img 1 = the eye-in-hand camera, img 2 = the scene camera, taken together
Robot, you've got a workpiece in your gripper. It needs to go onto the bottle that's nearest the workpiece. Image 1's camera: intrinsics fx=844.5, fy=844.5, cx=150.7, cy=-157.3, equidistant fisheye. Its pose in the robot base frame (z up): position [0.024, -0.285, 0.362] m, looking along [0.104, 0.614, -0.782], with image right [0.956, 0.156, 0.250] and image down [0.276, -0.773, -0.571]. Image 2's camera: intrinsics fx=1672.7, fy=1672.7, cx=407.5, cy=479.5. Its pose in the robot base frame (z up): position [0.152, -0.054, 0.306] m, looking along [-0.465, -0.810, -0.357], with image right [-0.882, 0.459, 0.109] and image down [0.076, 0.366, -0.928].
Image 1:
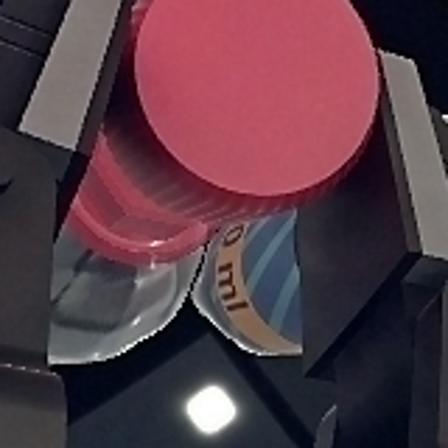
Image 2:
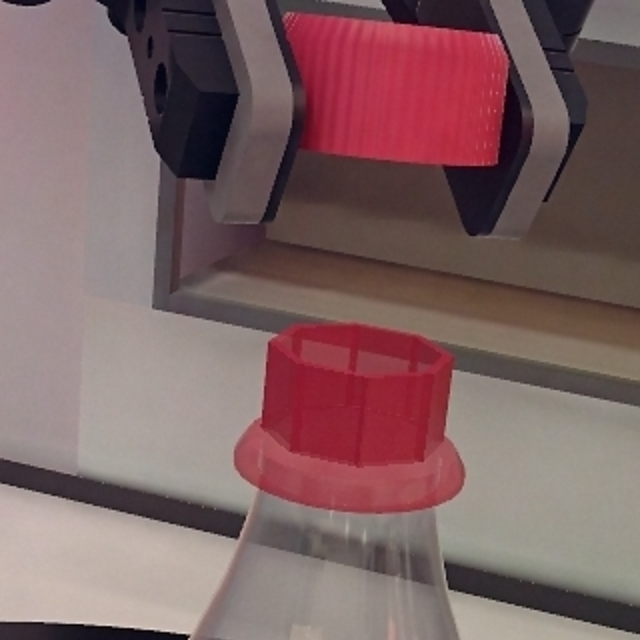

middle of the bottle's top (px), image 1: (169, 147)
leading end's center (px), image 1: (221, 103)
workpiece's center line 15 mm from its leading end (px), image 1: (258, 71)
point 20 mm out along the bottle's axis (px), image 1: (211, 107)
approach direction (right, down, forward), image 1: [-0.25, 0.57, 0.78]
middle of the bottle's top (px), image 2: (361, 348)
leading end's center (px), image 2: (380, 150)
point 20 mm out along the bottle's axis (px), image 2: (377, 201)
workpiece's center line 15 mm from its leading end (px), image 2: (392, 31)
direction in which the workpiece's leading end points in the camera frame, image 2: [-0.10, 0.96, 0.25]
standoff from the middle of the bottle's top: 0.0263 m
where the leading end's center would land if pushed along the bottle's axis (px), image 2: (360, 345)
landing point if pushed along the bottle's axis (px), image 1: (164, 156)
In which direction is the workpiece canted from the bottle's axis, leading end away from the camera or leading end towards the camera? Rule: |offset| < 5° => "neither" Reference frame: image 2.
towards
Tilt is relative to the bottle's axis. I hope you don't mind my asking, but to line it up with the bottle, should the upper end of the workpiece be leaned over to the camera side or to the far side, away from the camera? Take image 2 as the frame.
Camera side
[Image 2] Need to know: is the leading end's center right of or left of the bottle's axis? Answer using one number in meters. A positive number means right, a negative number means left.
-0.0002
